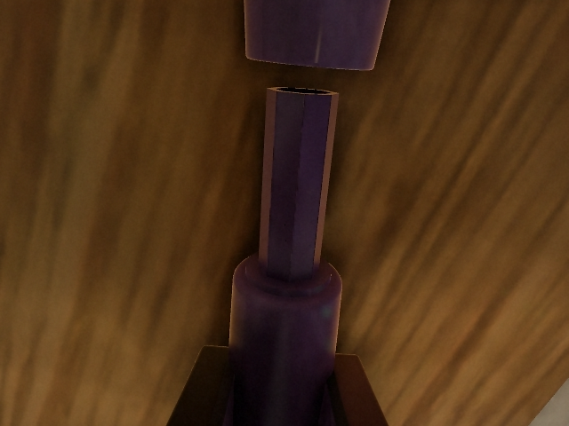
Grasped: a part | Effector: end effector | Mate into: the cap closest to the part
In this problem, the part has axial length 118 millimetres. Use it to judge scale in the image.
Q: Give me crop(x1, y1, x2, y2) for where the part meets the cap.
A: crop(150, 0, 480, 330)
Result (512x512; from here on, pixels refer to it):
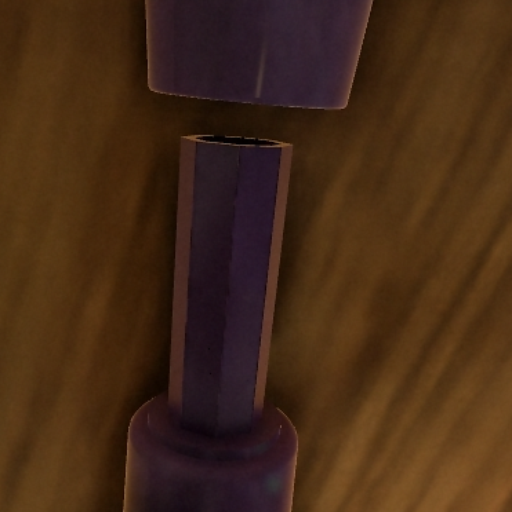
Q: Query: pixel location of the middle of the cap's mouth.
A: (246,99)
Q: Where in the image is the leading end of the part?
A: (237,140)
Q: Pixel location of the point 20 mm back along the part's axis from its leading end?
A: (218,364)
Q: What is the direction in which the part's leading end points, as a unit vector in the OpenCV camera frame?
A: [0.07, -0.93, -0.37]
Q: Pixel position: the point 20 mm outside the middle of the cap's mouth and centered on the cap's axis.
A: (221,340)
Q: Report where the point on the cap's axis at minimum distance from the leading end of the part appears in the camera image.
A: (242,143)
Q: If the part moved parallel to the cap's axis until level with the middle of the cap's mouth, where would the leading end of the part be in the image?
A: (241,97)
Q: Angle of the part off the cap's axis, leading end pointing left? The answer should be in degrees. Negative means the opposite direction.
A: 1
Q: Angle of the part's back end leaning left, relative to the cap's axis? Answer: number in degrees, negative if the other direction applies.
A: -1
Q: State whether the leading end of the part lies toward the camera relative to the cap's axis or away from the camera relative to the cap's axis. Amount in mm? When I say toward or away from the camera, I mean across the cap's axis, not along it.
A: Unclear from this view: probably between 9 mm toward and 6 mm away. I'd look again from closer, or from another side.
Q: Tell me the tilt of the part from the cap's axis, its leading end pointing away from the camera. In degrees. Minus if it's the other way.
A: 1
